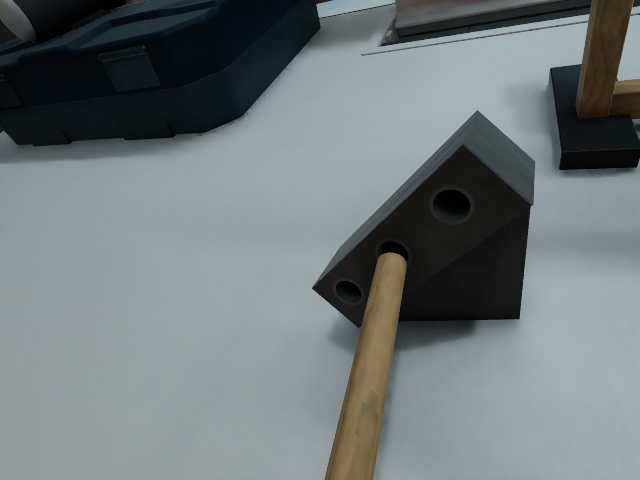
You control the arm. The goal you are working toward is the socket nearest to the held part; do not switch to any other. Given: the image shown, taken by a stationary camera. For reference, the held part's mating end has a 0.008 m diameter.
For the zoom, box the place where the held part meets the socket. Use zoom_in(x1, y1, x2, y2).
zoom_in(330, 200, 460, 330)
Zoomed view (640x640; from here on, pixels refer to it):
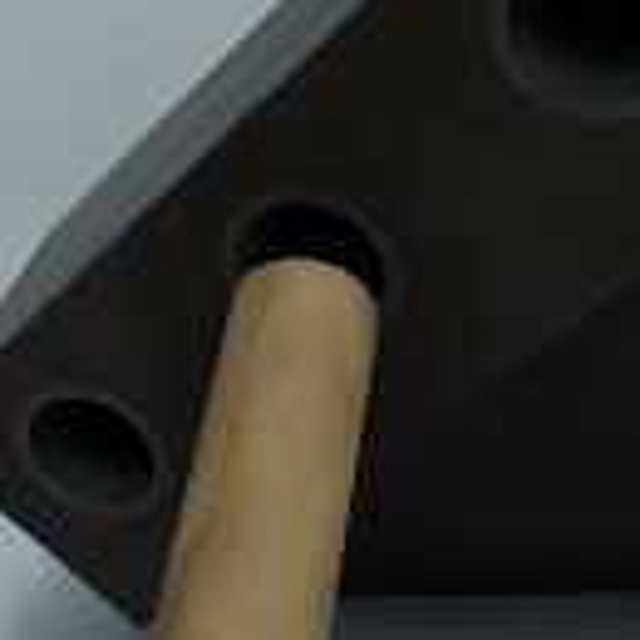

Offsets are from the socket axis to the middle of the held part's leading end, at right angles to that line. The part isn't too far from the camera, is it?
No, it isn't.

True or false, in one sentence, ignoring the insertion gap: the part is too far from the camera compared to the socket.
False, it is not too far from the camera.
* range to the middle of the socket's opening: 11.9 cm
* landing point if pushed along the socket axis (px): (330,252)
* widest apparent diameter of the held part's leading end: 146 px
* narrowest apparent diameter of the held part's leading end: 106 px
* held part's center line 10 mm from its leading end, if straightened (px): (254,409)
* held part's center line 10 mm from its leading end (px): (282,425)
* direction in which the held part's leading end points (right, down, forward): [0.26, -0.61, 0.74]
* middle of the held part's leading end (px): (307,300)
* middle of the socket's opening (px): (310,268)
